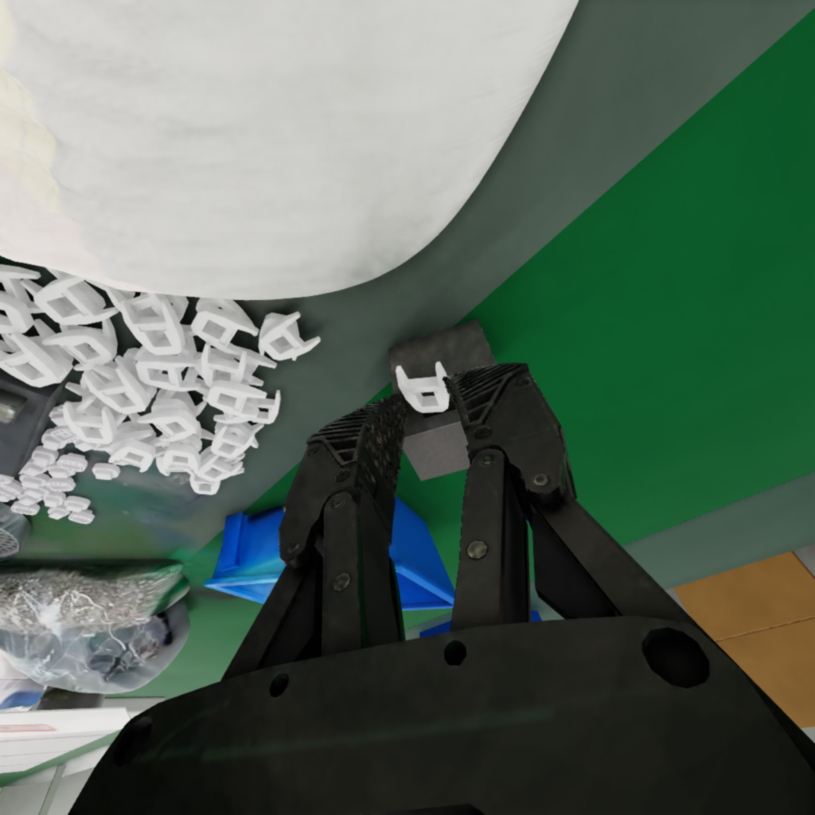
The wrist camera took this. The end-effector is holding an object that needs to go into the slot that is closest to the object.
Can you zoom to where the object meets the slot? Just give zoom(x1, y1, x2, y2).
zoom(360, 320, 470, 430)
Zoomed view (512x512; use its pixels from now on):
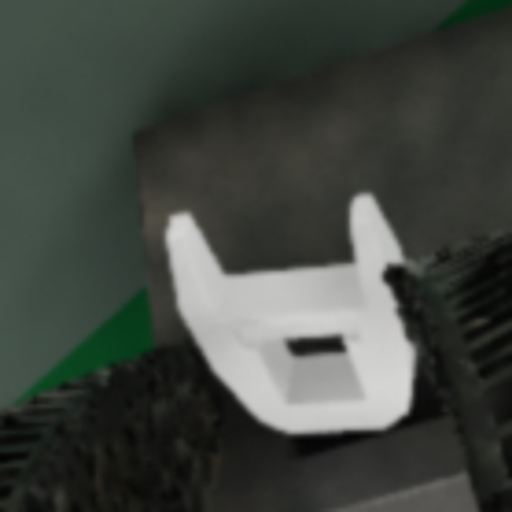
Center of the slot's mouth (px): [387, 399]
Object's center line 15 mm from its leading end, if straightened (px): [304, 317]

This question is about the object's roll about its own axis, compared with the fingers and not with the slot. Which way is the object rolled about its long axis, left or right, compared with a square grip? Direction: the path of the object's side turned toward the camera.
Left

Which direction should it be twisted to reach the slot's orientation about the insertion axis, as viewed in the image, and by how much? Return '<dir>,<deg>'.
counterclockwise,17

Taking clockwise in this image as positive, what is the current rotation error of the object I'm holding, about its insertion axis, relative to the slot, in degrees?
+17°
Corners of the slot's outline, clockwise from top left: [274, 400], [487, 336], [506, 397], [285, 463]
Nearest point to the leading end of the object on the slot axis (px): [384, 390]
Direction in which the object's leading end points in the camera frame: [0.30, 0.59, 0.75]
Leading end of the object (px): [341, 408]

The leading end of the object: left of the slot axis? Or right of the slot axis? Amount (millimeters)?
5.1 mm left

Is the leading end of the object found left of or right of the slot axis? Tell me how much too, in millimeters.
5.1 mm left

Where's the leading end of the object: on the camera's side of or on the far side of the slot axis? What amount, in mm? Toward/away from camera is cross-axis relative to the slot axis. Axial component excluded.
0.2 mm to the camera's side

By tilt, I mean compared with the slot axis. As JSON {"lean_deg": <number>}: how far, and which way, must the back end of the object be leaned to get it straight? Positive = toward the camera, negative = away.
{"lean_deg": -4}

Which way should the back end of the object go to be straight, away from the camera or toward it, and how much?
Away from the camera, 4 degrees.
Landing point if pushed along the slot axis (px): [345, 417]
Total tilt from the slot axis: 4 deg
